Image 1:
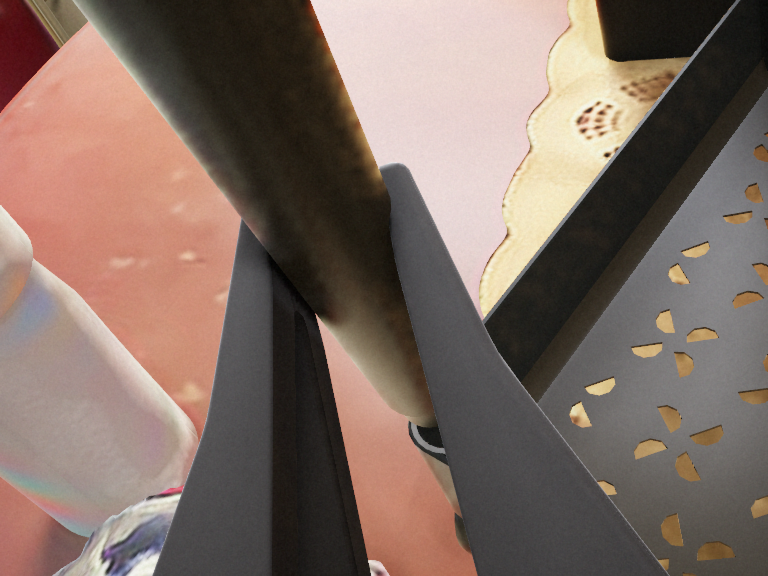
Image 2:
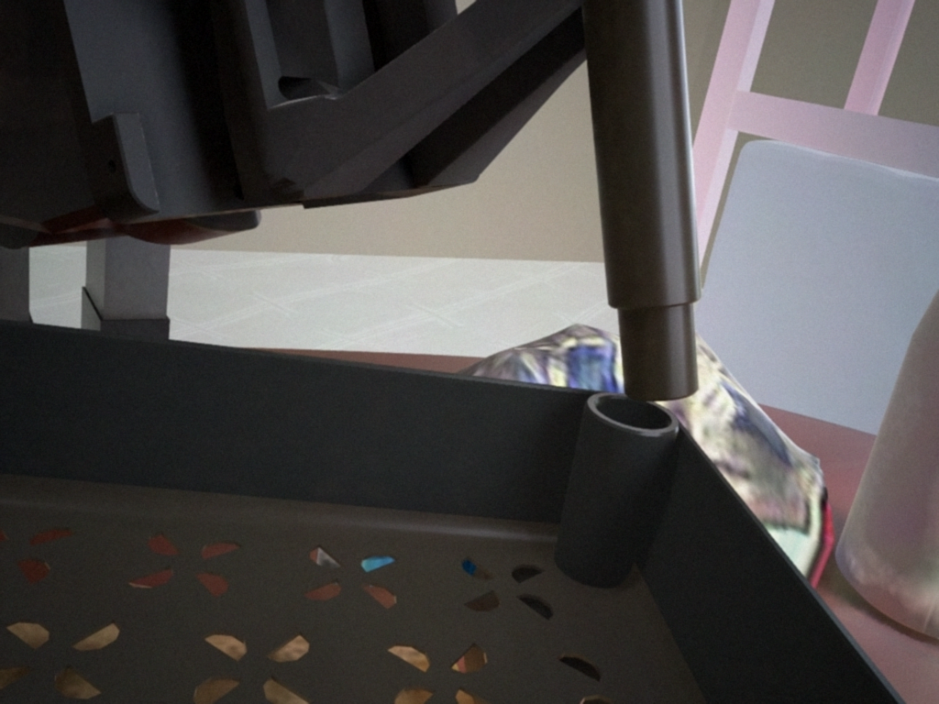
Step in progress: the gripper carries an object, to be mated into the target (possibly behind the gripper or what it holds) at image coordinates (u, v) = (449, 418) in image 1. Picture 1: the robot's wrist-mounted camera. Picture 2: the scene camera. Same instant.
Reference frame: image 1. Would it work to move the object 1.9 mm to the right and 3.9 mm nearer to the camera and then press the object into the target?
Not yet. Tilt the object's top 19° further from the camera, pivoting on its bottom. Then make that move, and push it straight in.
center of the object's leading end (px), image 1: (429, 397)
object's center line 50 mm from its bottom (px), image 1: (387, 323)
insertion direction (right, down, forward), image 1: [0.28, 0.62, 0.73]
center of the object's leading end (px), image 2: (661, 393)
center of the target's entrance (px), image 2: (632, 411)
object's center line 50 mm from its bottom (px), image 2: (640, 116)
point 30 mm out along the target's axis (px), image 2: (673, 257)
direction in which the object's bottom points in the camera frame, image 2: [0.12, 0.98, 0.18]
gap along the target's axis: 4.7 mm
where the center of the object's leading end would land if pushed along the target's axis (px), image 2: (655, 415)
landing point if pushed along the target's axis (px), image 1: (435, 408)
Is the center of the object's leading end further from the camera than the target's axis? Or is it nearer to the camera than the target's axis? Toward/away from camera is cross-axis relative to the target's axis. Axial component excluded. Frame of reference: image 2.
further
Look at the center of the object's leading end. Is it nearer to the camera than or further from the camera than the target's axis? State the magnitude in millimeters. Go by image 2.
further, 1.3 mm
